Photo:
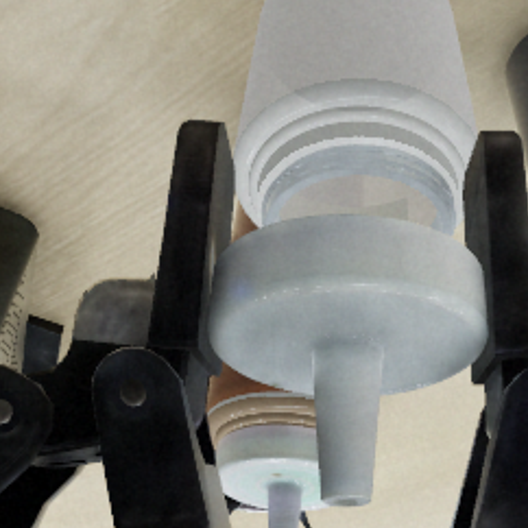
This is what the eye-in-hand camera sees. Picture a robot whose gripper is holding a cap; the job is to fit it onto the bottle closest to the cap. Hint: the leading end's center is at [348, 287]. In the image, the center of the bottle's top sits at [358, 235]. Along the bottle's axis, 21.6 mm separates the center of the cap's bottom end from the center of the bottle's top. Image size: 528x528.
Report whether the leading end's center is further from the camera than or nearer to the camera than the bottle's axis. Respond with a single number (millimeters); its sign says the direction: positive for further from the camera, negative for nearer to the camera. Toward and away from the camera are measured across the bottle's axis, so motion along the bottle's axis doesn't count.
-12.2
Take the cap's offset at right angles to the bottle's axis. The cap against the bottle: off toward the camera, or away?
toward the camera
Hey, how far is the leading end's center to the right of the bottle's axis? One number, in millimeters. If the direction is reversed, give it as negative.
-1.8
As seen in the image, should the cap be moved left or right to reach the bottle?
Right
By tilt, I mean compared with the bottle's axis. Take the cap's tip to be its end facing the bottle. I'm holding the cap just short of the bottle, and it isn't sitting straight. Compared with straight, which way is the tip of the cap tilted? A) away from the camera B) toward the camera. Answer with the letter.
B
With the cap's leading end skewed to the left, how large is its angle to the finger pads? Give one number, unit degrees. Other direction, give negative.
0
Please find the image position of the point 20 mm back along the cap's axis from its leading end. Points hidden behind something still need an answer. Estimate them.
[347, 410]
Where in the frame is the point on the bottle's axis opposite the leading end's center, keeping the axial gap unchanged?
[359, 332]
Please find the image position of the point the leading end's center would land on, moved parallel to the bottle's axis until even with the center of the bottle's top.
[348, 187]
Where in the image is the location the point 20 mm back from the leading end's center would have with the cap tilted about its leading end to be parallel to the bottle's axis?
[348, 401]
